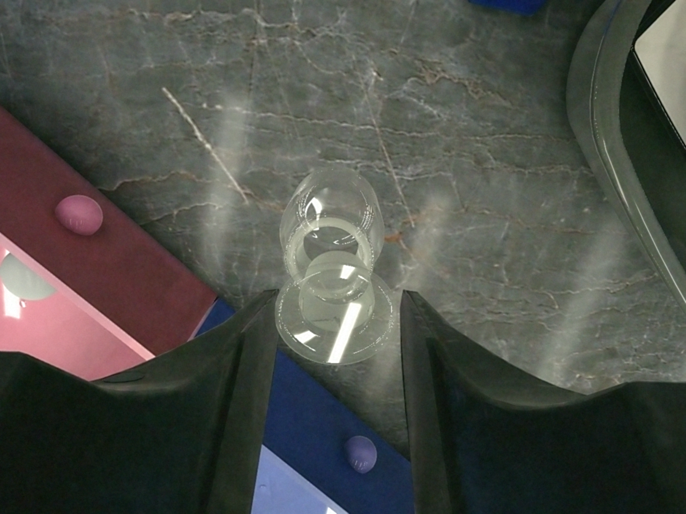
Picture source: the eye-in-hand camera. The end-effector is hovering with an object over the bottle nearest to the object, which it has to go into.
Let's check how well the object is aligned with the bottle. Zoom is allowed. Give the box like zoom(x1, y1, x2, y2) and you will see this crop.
zoom(250, 160, 420, 330)
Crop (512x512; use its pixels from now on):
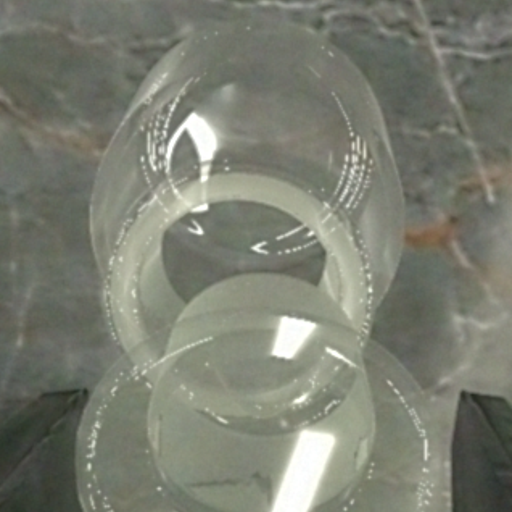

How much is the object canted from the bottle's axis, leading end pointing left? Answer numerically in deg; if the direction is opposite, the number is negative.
1

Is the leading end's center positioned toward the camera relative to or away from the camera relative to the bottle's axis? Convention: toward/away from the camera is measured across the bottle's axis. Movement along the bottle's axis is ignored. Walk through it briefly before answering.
Leading end at [263, 357], bottle at [239, 297]
Gap along the axis ≈ 11.2 mm
Pushed straight in, it lands at [266, 323]
Its miss has a component of 23.6 px away from the camera
Scale that way ≈ 7.63 px/mm
Offset = 23.6 / 7.63 = 3.1 mm
Final answer: Away

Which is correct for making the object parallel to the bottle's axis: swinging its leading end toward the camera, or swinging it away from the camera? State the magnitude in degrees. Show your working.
Leading end at [263, 357]
20 mm back along its center line: [259, 459]
If it were straight, that would be at [259, 430]
The difference has a component of 30.7 px away from the camera
At about 8.81 px/mm, that's 30.7 / 8.81 = 3.5 mm
Its rear end leans asin(3.5 / 20) = 10° that way, so its leading end points toward the camera
Final answer: Away, 10°

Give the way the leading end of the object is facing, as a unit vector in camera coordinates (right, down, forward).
[0.01, -0.49, 0.87]
